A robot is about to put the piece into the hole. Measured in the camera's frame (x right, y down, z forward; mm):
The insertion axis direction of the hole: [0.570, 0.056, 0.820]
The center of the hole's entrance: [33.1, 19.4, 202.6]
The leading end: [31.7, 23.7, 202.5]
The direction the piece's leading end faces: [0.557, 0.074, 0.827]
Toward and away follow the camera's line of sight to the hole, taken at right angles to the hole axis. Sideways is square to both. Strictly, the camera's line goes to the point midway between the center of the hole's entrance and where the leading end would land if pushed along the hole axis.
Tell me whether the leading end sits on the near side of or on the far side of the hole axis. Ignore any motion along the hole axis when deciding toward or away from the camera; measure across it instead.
far side

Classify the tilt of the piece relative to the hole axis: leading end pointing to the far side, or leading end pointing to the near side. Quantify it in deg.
far side, 1 degree

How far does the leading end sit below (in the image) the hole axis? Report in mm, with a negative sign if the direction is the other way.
+4.2

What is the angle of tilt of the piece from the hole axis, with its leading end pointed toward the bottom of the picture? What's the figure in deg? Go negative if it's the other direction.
+1
